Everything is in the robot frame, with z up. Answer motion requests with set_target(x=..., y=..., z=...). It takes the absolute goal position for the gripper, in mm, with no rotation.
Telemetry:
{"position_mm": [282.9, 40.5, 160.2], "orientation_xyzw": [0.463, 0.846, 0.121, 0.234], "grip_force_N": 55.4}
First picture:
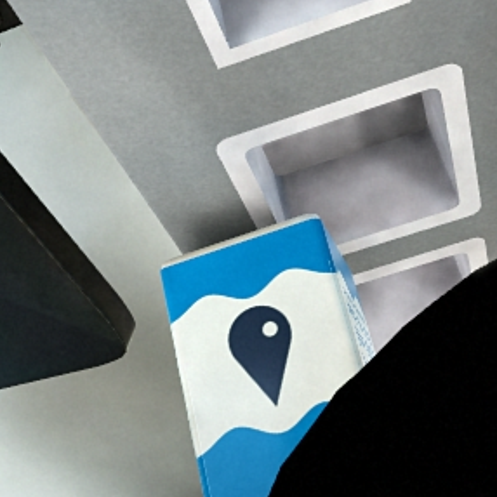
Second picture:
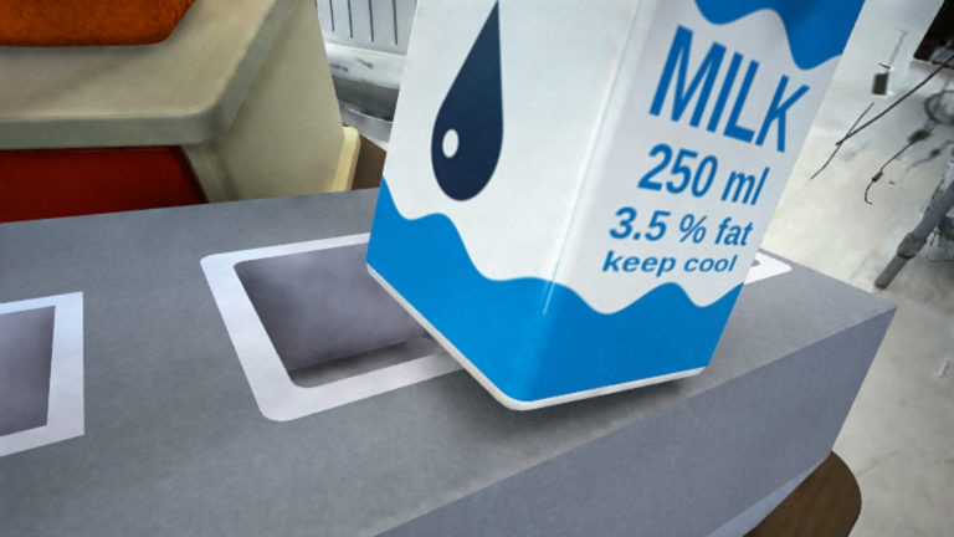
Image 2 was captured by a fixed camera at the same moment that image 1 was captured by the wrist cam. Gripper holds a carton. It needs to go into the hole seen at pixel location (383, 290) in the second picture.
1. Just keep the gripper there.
set_target(x=282.9, y=40.5, z=160.2)
